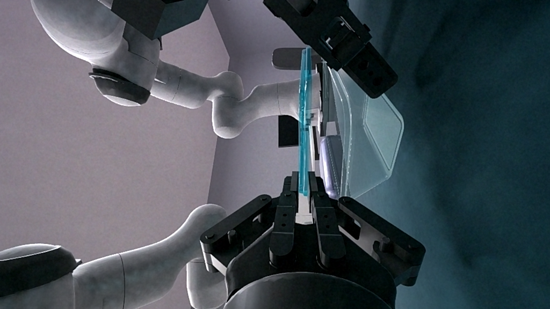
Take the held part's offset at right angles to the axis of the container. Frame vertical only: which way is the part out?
Toward the top
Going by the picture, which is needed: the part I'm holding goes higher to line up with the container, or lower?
lower
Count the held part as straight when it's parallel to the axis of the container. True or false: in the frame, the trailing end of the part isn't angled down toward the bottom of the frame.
True
